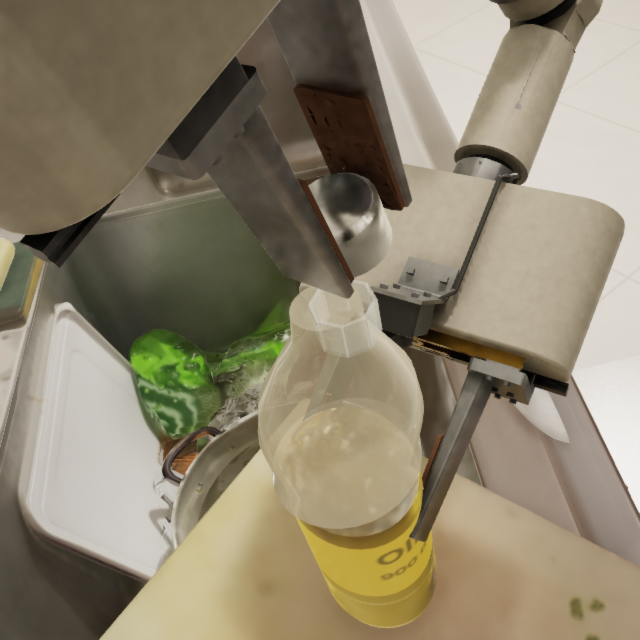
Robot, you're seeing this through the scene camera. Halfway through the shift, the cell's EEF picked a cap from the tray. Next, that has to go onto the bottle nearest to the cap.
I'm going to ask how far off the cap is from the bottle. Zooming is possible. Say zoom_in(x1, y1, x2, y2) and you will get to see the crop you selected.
zoom_in(260, 140, 470, 350)
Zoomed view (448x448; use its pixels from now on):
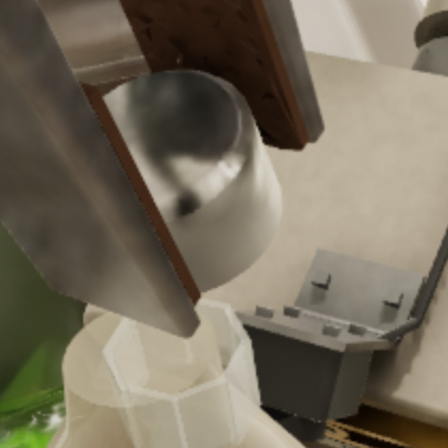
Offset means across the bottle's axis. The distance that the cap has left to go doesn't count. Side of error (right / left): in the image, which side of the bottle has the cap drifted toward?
Right
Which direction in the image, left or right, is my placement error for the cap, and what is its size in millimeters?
Right, 6.2 mm
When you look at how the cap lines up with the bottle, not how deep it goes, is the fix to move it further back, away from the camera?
No
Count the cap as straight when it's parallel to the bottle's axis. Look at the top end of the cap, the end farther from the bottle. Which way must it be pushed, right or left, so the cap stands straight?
Right
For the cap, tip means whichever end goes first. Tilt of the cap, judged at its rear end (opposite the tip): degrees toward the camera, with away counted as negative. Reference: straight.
9°
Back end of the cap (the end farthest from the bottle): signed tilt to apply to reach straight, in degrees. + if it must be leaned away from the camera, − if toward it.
9°
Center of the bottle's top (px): [176, 344]
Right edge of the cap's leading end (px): [281, 189]
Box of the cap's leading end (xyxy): [101, 145, 282, 297]
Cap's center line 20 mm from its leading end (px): [151, 137]
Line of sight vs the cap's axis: 41°
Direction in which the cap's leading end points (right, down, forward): [0.32, 0.51, 0.80]
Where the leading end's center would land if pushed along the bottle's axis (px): [207, 308]
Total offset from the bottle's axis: 9.5 mm
